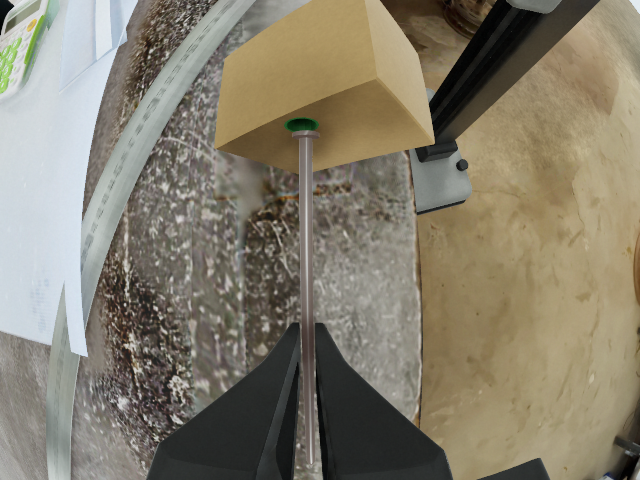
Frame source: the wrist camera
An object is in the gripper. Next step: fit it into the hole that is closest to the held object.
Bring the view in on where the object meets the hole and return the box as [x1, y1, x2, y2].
[240, 100, 380, 240]
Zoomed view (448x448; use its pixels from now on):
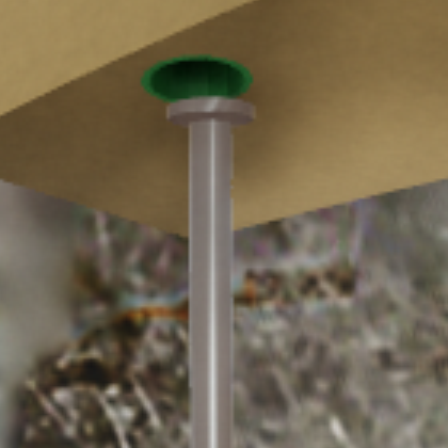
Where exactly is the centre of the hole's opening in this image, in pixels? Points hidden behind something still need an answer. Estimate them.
[196, 81]
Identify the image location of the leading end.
[210, 98]
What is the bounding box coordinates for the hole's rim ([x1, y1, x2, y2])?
[149, 59, 244, 101]
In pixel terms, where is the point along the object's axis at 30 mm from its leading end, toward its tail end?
[211, 366]
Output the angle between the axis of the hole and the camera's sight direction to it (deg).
63.0 degrees
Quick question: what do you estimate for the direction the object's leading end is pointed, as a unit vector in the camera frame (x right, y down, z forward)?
[0.00, -0.99, -0.14]
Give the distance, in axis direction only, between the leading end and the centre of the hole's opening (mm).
1.2 mm
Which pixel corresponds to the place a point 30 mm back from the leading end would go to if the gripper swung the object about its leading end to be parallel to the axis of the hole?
[215, 362]
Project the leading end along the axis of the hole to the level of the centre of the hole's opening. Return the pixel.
[210, 88]
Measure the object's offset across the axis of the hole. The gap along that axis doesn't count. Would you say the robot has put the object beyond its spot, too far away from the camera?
Yes
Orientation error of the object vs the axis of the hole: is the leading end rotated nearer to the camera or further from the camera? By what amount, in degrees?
nearer, 12.8 degrees
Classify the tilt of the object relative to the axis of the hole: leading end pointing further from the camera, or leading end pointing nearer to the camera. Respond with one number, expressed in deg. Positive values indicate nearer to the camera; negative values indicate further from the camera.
+12.8
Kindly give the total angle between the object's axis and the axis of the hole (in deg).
12.8 degrees
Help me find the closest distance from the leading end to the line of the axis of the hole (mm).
2.4 mm
